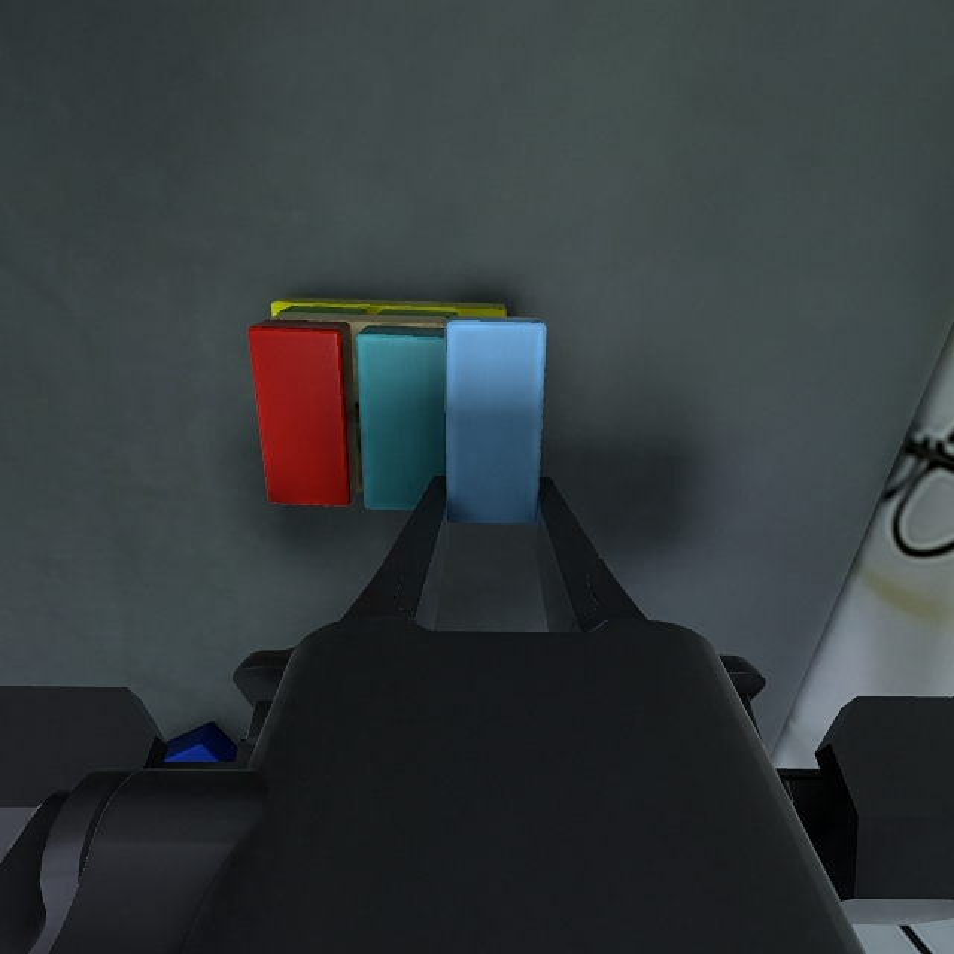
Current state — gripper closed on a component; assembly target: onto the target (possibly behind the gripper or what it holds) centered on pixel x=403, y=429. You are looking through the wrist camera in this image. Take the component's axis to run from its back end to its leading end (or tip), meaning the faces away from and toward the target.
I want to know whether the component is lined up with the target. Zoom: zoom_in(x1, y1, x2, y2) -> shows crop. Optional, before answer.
zoom_in(280, 140, 820, 680)
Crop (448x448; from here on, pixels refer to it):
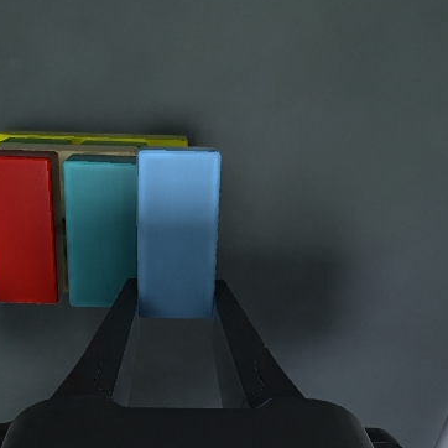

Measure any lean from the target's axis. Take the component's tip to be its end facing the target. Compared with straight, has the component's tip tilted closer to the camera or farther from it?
Farther from the camera.

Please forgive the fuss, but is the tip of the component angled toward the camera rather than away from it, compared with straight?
No

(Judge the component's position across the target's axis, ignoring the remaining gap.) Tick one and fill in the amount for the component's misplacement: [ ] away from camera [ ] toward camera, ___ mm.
Toward camera, 9.8 mm

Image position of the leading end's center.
(176, 228)

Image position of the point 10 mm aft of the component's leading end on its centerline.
(176, 235)

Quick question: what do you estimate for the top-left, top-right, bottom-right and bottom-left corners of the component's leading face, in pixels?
(138, 145), (216, 146), (209, 302), (140, 301)

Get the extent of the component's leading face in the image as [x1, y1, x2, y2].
[138, 145, 216, 302]

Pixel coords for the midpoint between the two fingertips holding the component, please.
(171, 287)

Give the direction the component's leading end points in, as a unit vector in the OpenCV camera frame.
[0.00, -0.33, 0.94]

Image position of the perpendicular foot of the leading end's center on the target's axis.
(101, 242)

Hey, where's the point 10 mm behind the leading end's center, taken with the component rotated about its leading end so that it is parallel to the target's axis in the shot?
(176, 237)

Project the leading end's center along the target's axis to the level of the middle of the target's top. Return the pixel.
(176, 226)

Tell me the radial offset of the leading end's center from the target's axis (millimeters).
27.2
